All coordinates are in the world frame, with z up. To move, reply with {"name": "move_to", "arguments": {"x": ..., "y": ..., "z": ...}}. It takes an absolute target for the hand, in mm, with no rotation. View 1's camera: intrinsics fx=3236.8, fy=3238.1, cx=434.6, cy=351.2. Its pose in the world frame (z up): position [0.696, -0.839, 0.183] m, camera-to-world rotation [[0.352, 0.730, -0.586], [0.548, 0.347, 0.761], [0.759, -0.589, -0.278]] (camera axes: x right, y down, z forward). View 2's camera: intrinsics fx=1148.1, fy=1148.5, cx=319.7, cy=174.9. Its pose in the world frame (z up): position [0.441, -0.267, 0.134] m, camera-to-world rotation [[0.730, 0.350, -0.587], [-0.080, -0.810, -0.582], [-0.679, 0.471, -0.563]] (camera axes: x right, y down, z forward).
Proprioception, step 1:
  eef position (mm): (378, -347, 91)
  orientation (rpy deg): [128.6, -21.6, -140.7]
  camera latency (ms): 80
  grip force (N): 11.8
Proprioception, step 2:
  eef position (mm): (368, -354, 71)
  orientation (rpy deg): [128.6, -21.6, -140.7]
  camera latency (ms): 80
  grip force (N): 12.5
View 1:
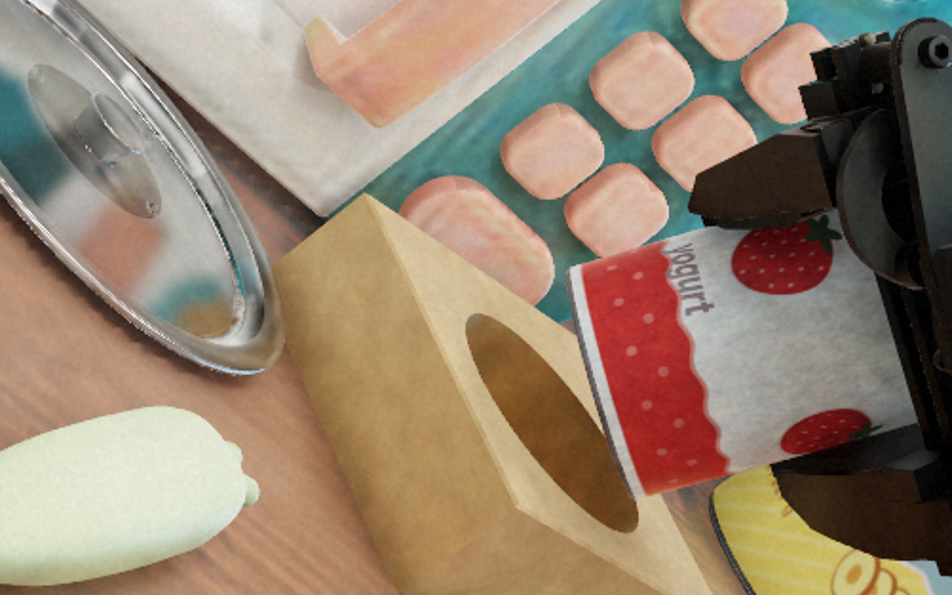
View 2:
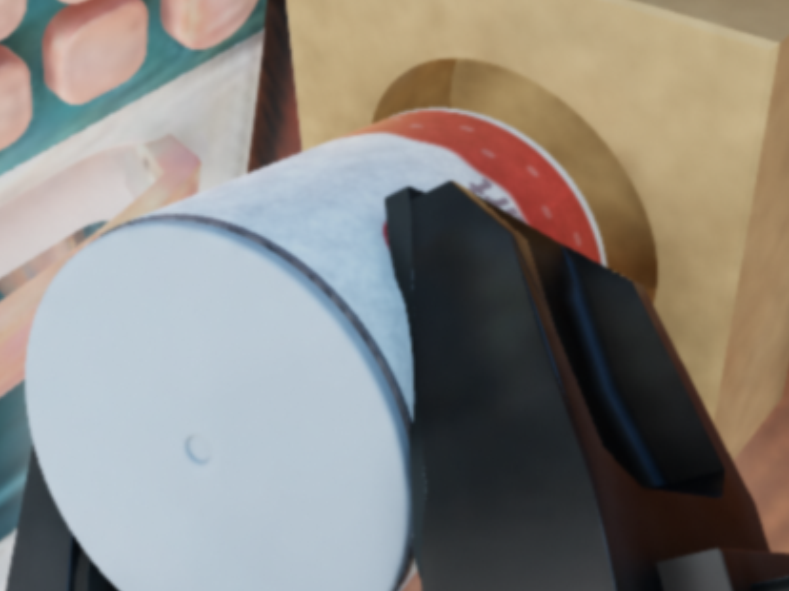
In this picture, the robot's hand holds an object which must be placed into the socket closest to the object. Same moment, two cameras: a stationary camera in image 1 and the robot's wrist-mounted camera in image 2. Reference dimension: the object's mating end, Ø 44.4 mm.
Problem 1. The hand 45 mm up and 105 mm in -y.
{"name": "move_to", "arguments": {"x": 368, "y": -459, "z": 116}}

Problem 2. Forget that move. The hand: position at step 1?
(378, -347, 91)
